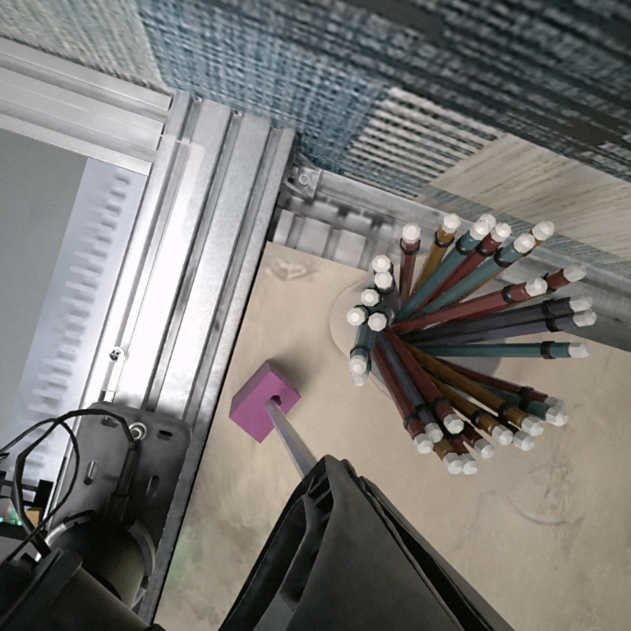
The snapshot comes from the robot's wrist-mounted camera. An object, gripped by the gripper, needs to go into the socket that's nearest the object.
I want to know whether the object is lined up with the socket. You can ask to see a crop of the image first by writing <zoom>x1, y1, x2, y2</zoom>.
<zoom>220, 350, 320, 450</zoom>
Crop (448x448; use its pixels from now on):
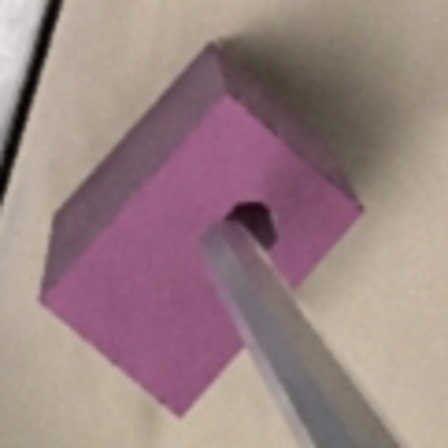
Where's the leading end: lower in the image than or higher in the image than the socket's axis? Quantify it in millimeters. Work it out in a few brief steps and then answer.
Leading end at [225, 246], socket at [250, 229]
Gap along the axis ≈ 19.2 mm
Pushed straight in, it lands at [219, 215]
Its miss has a component of 15.4 px up in the image
Scale that way ≈ 7.14 px/mm
Offset = 15.4 / 7.14 = 2.2 mm
So: 2.2 mm higher
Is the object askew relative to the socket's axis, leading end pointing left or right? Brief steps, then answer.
Leading end at [225, 246]
50 mm back along its center line: [267, 313]
If it were straight, that would be at [247, 353]
The difference has a component of 20.3 px right
At about 9.58 px/mm, that's 20.3 / 9.58 = 2.1 mm
Its back end leans asin(2.1 / 50) = 2° that way, so its leading end points left
So: left
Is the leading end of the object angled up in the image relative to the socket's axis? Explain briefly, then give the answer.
Leading end at [225, 246]
50 mm back along its center line: [267, 313]
If it were straight, that would be at [247, 353]
The difference has a component of 39.0 px up in the image
At about 9.4 px/mm, that's 39.0 / 9.4 = 4.1 mm
Its back end leans asin(4.1 / 50) = 5° that way, so its leading end points down in the image
So: no
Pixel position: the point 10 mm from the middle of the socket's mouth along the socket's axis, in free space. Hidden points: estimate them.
[254, 245]
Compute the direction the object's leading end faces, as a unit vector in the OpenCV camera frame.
[-0.19, 0.05, 0.98]
